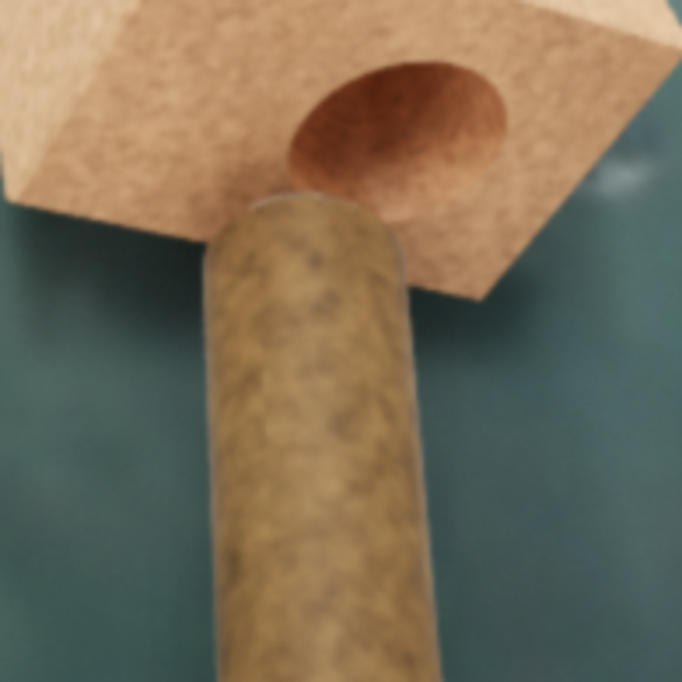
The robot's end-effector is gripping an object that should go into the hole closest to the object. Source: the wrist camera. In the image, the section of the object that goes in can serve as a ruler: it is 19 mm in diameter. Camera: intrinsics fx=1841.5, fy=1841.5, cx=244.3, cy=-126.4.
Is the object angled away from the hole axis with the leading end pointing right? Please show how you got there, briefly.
Leading end at (301, 241)
30 mm back along its center line: (320, 519)
If it were straight, that would be at (385, 515)
The difference has a component of 62.0 px left
At about 12.07 px/mm, that's 62.0 / 12.07 = 5.1 mm
Its back end leans asin(5.1 / 30) = 10° that way, so its leading end points right
Final answer: yes
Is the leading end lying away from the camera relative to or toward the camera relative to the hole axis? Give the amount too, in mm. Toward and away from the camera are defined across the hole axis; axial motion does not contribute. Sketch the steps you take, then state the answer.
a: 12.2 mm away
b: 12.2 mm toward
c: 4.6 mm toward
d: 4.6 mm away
Leading end at (301, 241), hole at (398, 145)
Gap along the axis ≈ 3.5 mm
Pushed straight in, it lands at (293, 214)
Its miss has a component of 31.6 px away from the camera
Scale that way ≈ 6.82 px/mm
Offset = 31.6 / 6.82 = 4.6 mm
Final answer: d
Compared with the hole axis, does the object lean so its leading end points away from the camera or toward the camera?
away
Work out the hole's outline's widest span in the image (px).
228 px
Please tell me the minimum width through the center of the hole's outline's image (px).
150 px
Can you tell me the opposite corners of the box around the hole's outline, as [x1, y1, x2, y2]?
[287, 62, 507, 223]
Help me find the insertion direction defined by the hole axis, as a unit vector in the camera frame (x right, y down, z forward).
[-0.21, -0.61, 0.77]
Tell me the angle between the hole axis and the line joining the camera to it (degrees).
49 degrees
